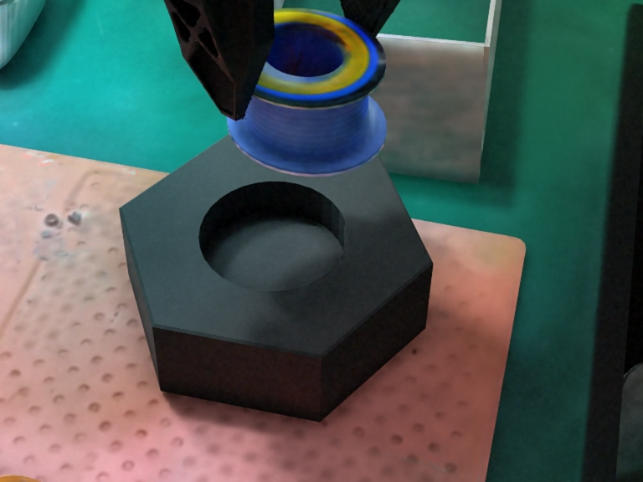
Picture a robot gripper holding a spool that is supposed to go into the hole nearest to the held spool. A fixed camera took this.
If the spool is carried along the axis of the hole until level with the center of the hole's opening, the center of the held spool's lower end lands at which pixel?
[306, 237]
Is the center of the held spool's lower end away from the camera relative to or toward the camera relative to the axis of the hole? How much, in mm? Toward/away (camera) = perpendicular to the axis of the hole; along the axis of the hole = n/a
1.6 mm toward
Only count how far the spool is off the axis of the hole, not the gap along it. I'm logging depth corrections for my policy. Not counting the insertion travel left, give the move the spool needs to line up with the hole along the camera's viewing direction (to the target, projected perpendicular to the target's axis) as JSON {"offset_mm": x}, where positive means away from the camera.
{"offset_mm": 1.6}
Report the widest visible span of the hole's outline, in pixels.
148
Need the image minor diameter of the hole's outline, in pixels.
109
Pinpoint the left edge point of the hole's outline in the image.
[197, 234]
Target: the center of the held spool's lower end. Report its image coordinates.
[307, 125]
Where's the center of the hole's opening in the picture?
[273, 234]
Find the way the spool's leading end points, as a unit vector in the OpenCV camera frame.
[-0.09, 0.74, 0.66]
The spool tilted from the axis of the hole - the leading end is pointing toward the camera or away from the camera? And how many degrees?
5 degrees toward
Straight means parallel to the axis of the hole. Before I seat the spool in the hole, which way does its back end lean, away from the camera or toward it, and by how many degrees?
Away from the camera, by 5 degrees.
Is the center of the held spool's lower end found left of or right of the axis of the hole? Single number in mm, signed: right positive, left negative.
9.6
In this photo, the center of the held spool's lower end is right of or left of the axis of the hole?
right
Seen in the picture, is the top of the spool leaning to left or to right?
right
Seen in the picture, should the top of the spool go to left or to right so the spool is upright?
left
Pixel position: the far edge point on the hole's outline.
[273, 181]
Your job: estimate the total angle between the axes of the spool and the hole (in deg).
7
